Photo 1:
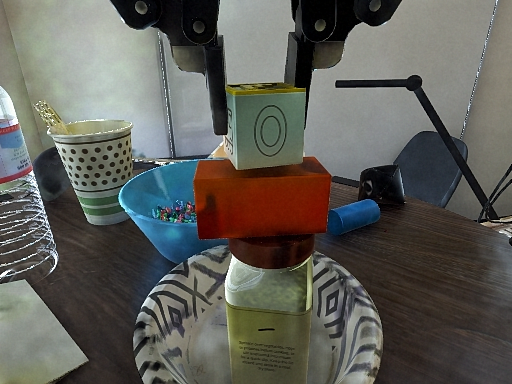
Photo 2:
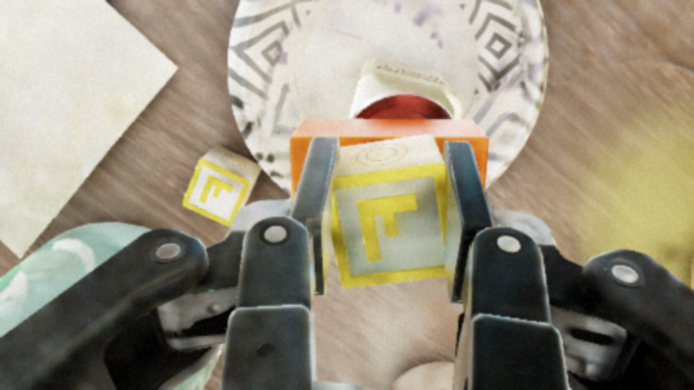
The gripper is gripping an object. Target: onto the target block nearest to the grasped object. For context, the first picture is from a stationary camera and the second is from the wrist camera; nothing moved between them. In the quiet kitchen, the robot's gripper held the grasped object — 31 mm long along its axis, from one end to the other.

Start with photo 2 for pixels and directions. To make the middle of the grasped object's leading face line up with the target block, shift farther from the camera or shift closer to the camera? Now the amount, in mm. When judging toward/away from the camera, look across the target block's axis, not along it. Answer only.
0.1 mm farther
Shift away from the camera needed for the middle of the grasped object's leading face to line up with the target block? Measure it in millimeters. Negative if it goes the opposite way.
0.1
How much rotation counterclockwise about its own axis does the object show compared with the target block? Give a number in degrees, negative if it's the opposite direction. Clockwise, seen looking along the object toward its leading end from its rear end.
9
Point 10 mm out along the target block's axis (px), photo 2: [388, 194]
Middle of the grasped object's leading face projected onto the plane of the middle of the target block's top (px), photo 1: [260, 166]
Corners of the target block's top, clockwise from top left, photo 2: [288, 136], [490, 137], [483, 228], [292, 225]
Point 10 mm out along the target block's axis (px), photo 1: [260, 145]
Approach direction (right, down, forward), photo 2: [0.05, -0.33, 0.94]
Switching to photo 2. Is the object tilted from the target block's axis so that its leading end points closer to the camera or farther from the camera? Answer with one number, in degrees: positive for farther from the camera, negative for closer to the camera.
0
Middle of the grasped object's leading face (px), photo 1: [260, 157]
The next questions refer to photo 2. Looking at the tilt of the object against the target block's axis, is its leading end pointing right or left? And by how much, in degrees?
1 deg right
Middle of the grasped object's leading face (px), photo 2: [388, 187]
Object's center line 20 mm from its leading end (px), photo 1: [260, 112]
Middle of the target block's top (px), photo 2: [387, 183]
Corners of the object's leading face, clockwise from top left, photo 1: [223, 151], [281, 146], [303, 164], [235, 171]
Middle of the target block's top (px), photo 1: [260, 166]
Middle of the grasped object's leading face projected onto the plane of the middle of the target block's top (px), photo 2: [388, 183]
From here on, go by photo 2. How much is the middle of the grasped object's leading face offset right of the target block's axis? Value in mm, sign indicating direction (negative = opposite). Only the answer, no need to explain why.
0.3
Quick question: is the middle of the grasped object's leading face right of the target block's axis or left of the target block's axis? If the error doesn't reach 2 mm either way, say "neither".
neither
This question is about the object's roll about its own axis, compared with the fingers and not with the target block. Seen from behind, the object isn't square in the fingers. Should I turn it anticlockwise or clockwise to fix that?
clockwise
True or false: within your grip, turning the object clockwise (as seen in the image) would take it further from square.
False
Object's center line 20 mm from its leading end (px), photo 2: [389, 212]
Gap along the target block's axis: 4.4 mm
